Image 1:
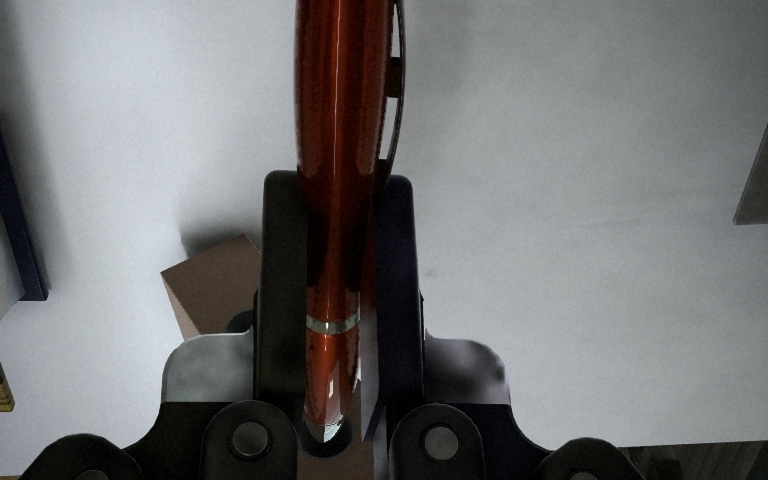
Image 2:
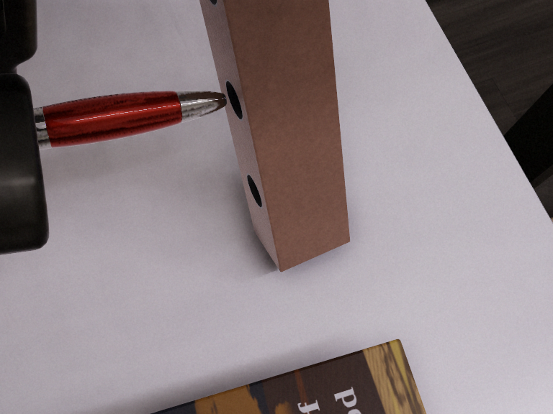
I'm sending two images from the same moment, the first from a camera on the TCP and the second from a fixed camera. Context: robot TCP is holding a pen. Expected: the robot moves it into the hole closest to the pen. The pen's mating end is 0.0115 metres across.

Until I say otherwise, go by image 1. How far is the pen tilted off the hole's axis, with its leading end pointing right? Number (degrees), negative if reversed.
-6
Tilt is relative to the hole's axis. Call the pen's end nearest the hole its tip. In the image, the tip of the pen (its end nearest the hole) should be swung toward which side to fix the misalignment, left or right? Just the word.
right
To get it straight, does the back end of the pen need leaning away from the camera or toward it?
Away from the camera
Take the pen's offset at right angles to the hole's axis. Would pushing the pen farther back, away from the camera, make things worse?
No
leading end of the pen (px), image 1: (323, 435)
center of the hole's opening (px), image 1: (325, 433)
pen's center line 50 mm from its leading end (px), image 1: (327, 315)
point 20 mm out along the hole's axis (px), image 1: (314, 381)
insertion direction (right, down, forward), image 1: [0.07, 0.71, 0.70]
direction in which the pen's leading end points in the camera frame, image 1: [-0.07, 0.61, 0.79]
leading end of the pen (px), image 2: (225, 99)
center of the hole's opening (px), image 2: (234, 100)
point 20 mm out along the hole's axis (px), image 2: (175, 122)
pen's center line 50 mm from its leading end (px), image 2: (58, 126)
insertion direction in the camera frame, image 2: [0.90, -0.38, 0.22]
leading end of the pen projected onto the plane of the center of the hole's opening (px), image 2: (234, 96)
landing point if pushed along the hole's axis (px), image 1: (325, 443)
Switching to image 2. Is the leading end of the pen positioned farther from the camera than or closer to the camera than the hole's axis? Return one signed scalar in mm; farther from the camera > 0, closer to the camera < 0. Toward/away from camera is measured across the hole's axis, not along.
-2.3
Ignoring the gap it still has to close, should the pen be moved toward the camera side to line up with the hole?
No
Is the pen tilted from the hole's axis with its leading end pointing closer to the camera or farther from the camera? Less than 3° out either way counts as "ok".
farther
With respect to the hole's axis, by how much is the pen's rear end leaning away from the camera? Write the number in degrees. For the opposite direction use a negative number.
-4
